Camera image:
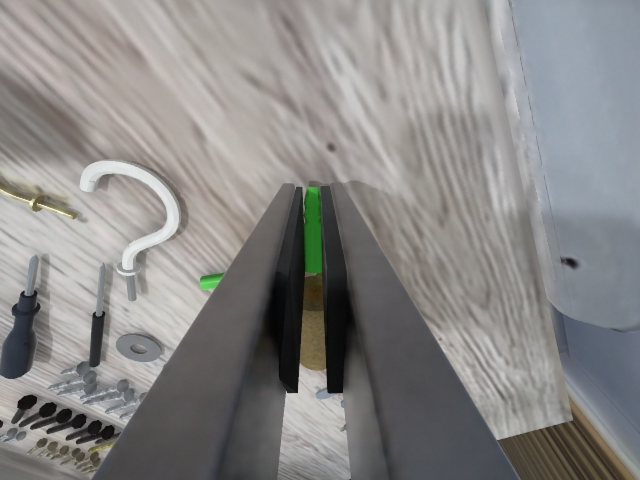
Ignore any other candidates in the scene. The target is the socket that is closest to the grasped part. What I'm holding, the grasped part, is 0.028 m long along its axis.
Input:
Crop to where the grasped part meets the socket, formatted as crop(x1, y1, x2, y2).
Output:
crop(270, 150, 450, 330)
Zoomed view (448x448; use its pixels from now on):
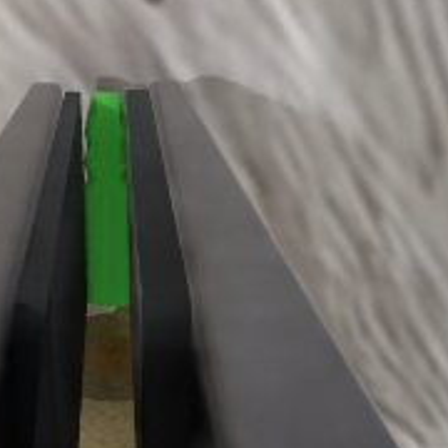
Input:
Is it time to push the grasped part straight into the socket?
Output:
Not yet. Swing the grasped part's rear end 23° toward the camera, pivoting on its leading end. Move the grasped part 4.2 mm toward the camera. Then slide it straight in.
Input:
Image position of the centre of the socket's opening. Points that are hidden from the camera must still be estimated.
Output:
(114, 353)
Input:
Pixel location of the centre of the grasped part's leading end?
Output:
(110, 300)
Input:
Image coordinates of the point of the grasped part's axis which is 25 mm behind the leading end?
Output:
(106, 116)
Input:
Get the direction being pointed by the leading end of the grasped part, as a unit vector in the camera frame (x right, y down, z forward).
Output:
[0.02, 0.99, 0.16]
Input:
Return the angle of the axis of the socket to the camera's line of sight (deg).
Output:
47°
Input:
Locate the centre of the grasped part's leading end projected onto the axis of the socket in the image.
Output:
(113, 319)
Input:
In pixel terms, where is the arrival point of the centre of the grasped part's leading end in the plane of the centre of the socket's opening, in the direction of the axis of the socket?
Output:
(112, 333)
